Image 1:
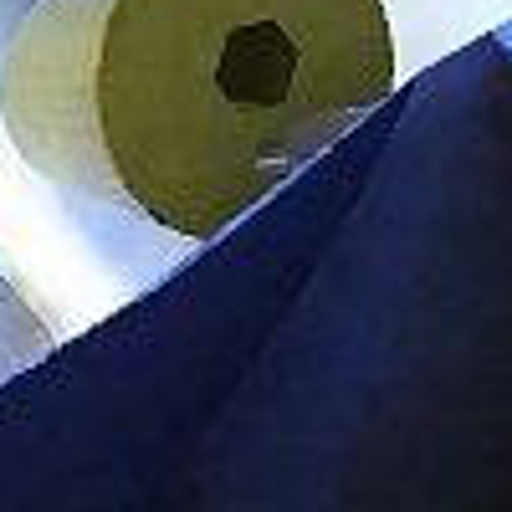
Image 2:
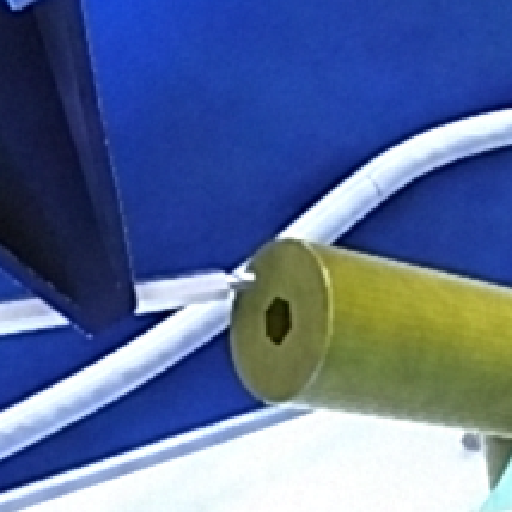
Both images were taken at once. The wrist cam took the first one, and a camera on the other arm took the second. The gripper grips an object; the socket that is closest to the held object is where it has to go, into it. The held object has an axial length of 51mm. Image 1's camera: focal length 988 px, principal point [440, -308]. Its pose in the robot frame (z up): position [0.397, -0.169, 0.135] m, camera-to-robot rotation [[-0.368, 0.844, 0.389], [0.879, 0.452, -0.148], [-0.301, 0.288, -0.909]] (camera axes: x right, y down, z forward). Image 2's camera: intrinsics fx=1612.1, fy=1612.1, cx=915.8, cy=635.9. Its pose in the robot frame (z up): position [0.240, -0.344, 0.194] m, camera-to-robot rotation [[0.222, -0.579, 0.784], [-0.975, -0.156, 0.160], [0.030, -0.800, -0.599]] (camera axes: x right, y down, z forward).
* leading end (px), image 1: [265, 158]
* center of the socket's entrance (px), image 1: [257, 66]
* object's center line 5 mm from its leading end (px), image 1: [305, 150]
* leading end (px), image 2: [253, 279]
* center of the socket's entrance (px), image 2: [278, 320]
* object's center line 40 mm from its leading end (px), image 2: [1, 315]
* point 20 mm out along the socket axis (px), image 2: [169, 300]
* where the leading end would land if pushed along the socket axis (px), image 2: [267, 282]
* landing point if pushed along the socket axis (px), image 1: [253, 156]
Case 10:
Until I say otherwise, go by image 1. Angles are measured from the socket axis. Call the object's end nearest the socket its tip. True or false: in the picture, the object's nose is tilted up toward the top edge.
False
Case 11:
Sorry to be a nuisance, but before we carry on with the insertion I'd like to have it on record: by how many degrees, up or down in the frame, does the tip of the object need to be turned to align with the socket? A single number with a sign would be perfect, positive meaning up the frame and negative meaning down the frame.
+10°
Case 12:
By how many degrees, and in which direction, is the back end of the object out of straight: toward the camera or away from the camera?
22°, away from the camera
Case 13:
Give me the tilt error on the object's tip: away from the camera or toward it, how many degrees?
Toward the camera, 22°
